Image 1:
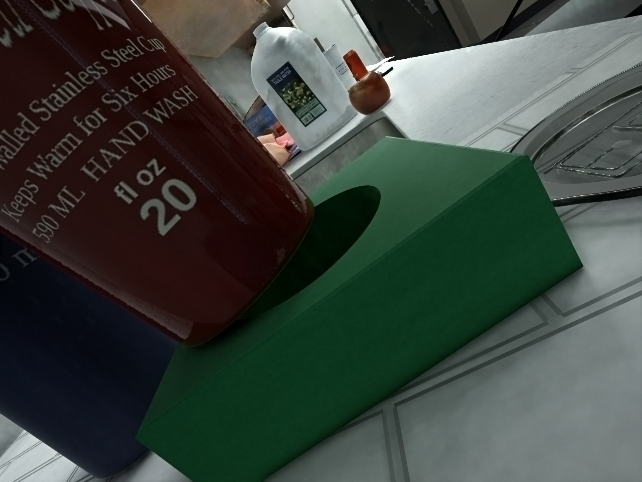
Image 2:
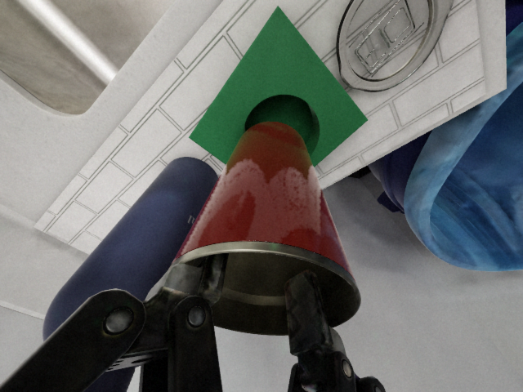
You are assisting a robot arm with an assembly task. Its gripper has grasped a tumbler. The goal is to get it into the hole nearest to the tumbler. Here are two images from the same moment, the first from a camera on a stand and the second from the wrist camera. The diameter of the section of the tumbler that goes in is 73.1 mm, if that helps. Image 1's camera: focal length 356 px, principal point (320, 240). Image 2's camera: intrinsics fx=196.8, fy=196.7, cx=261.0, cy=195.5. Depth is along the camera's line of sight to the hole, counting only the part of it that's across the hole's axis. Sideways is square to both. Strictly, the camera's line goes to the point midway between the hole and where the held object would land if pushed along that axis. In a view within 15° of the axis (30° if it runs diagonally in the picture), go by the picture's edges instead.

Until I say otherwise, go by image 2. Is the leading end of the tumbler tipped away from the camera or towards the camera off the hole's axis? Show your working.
If it were straight, the tumbler would be seen about 24° from end-on
It's seen about 29° from end-on
Its rear end leans 29 - 24 = 5° away from the camera, so its leading end points towards the camera
Answer: towards
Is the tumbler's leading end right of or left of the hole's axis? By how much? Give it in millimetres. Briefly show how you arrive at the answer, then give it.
Leading end at (271, 155), hole at (281, 136)
Gap along the axis ≈ 4.8 mm
Pushed straight in, it lands at (270, 153)
Its miss has a component of 13.3 px left
Scale that way ≈ 1.01 px/mm
Offset = 13.3 / 1.01 = 13.2 mm
Answer: 13.2 mm left
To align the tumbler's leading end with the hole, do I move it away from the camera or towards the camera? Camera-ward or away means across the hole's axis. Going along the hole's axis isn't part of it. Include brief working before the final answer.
Image 2: leading end at (271, 155), hole at (281, 136)
Image 1: leading end at (251, 270), hole at (298, 245)
Let g be the gap along the axis, d the offset away from image 2's camera, and s the offset to the right in image 2
s ≈ -13.2 mm
In image 2 it looks 14.2 mm out along the axis: 0.33 g + 0.94 d + 0.09 s = 14.2
In image 1 it looks 4.4 mm out along the axis: 0.96 g - 0.2 d - 0.21 s = 4.4
Solving: g = 4.8 mm, d = 14.7 mm
Answer: towards
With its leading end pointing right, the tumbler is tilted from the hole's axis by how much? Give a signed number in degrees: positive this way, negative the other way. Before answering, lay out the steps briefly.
Leading end at (271, 155)
50 mm back along its center line: (268, 185)
If it were straight, that would be at (274, 180)
The difference has a component of 6.3 px left
At about 1.24 px/mm, that's 6.3 / 1.24 = 5.1 mm
Its rear end leans asin(5.1 / 50) = 6° that way, so its leading end points right
Answer: 6
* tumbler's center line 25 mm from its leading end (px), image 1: (199, 225)
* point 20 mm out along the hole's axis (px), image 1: (265, 206)
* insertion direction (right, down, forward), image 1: [0.59, 0.74, 0.32]
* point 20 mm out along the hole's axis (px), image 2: (283, 144)
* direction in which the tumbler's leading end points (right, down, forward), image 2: [0.08, -0.64, 0.76]
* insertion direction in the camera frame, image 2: [-0.01, -0.58, 0.82]
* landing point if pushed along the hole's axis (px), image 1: (259, 279)
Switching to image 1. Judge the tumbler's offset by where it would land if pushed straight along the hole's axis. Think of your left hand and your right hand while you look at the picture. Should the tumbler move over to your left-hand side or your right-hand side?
It should move over to the right-hand side.
